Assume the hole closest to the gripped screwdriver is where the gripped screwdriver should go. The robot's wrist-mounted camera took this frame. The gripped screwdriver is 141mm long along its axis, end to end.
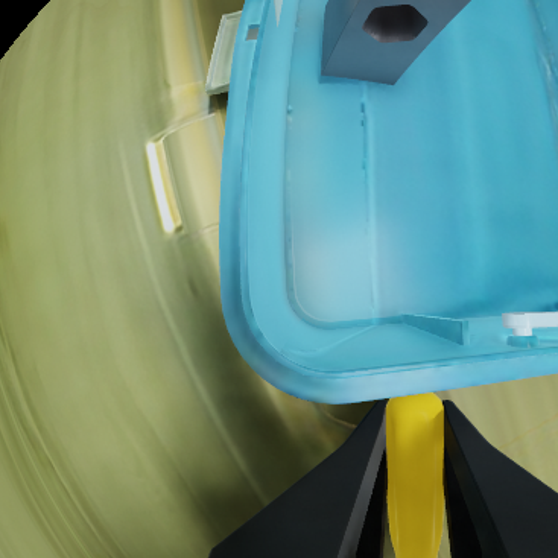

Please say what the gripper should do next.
Tilt the gripped screwdriver's rear end 4 degrees to the right, pivoting on its leading end. Move the gripped screwdriver 2.1 mm to the right. Then slide it straight in.
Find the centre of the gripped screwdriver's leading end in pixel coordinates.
(414, 390)
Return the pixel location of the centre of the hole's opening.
(394, 24)
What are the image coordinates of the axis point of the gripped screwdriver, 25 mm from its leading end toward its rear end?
(415, 468)
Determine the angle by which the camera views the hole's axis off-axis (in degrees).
44
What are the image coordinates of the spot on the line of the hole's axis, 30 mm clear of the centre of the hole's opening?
(398, 83)
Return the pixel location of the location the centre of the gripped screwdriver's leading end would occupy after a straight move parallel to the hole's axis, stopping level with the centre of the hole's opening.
(389, 23)
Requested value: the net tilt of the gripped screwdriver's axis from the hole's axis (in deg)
4
